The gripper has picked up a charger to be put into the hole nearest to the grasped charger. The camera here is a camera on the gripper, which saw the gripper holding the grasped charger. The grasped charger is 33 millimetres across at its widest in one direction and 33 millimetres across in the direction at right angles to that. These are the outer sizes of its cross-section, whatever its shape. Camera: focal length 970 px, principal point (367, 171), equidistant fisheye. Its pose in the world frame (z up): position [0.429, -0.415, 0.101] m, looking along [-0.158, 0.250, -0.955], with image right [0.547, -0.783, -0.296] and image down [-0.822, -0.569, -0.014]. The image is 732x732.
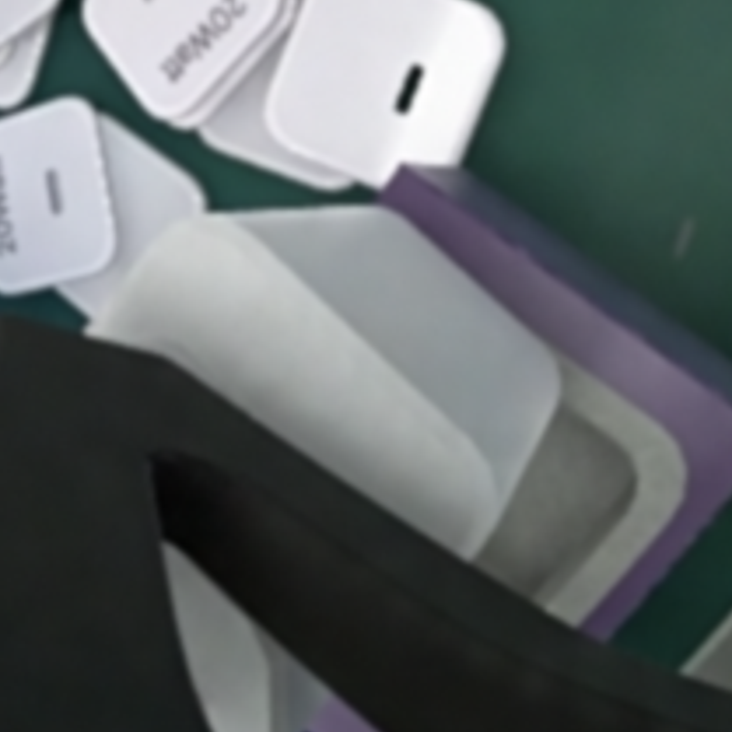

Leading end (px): (382, 384)
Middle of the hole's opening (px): (451, 497)
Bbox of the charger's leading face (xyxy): [202, 184, 583, 571]
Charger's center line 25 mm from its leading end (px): (305, 436)
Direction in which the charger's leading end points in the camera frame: [0.29, 0.02, 0.96]
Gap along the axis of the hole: 2 mm
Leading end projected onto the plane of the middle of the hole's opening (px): (386, 381)
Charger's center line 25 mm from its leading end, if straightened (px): (305, 437)

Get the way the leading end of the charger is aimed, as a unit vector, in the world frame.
[0.00, 0.00, -1.00]

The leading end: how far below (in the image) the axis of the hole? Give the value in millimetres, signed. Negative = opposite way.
-14

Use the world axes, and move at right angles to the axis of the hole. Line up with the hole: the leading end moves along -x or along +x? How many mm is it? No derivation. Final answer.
-x, 7 mm

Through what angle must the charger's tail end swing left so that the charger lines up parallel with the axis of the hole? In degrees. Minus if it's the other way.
0

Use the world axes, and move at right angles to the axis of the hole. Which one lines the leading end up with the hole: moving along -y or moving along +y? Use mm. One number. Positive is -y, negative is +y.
+14

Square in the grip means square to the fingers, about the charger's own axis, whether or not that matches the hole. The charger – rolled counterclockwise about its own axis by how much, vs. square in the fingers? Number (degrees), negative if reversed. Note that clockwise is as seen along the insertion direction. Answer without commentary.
-7

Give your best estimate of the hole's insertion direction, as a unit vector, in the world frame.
[0.00, 0.00, -1.00]

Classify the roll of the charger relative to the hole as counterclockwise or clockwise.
Clockwise

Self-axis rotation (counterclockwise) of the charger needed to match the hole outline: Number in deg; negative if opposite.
+6

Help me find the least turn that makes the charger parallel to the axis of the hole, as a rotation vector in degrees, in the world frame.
[0, 0, 0]
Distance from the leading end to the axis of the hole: 16 mm
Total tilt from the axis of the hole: 0 deg
